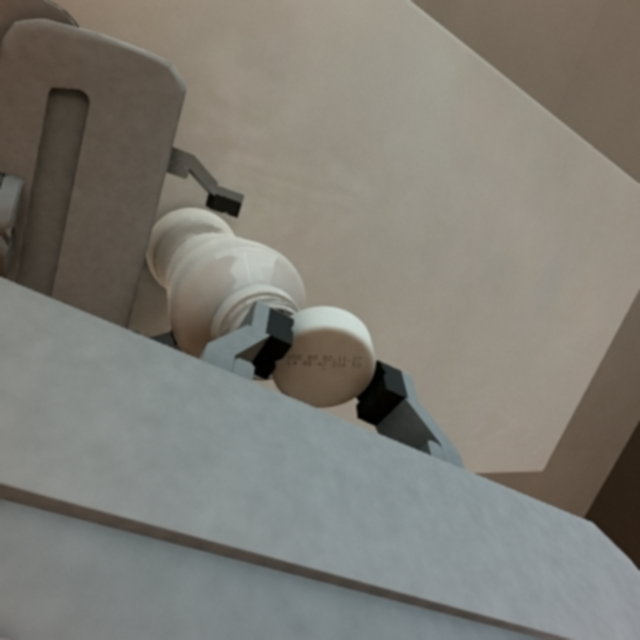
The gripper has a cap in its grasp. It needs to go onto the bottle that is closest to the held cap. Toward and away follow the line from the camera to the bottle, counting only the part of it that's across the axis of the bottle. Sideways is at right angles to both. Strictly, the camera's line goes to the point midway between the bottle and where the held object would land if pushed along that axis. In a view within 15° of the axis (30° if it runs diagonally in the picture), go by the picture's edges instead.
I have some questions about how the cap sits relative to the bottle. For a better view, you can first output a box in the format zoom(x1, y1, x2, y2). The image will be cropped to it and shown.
zoom(200, 210, 410, 420)
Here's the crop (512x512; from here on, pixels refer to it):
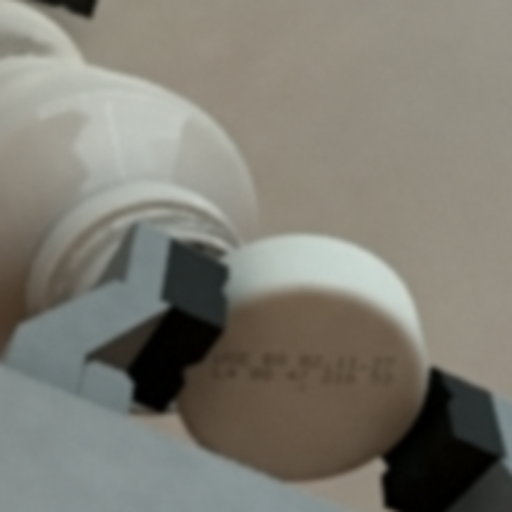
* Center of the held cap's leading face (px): (295, 340)
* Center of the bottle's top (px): (171, 328)
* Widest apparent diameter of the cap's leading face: 244 px
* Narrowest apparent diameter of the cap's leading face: 199 px
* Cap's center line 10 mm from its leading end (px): (299, 379)
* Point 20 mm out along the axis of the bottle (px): (217, 382)
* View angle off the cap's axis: 35°

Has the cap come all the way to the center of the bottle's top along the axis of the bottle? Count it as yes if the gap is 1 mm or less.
No
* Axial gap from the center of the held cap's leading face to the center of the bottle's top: 16.1 mm
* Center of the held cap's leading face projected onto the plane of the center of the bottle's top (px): (254, 301)

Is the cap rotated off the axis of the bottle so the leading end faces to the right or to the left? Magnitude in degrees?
23° right

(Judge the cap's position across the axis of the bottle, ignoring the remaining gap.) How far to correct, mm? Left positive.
13.2 mm
